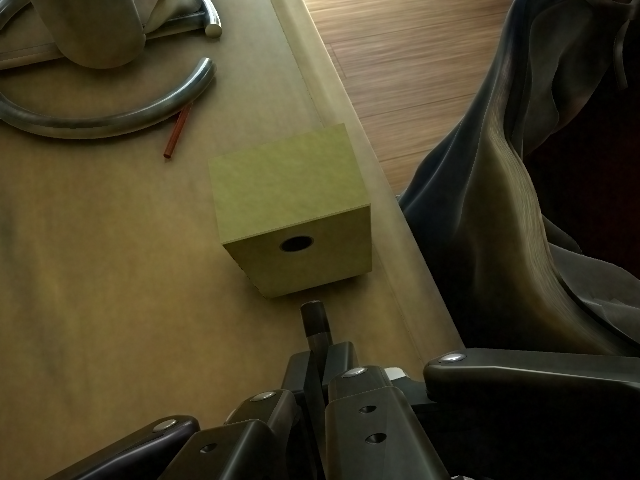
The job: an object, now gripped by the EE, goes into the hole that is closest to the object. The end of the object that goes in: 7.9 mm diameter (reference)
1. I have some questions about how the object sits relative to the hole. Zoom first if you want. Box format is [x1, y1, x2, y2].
[200, 200, 420, 420]
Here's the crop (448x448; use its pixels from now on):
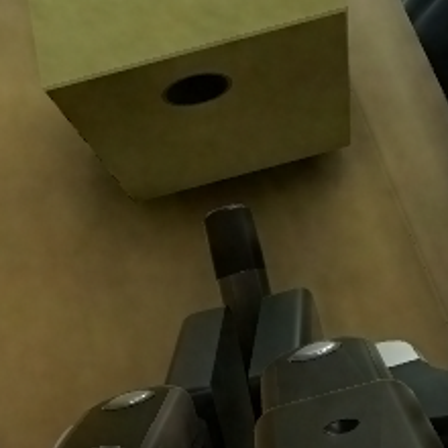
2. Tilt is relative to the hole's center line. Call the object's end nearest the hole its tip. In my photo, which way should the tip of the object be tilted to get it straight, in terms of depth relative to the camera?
Away from the camera
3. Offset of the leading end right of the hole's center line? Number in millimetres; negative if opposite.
0.1
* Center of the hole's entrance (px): (197, 89)
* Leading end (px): (226, 210)
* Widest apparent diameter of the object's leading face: 51 px
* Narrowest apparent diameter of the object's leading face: 10 px
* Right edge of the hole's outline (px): (228, 82)
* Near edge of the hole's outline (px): (193, 76)
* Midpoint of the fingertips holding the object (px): (265, 375)
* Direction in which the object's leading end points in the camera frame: [-0.24, -0.92, 0.32]
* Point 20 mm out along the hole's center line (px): (223, 202)
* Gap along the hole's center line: 21.1 mm
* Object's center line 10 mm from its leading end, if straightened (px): (240, 271)
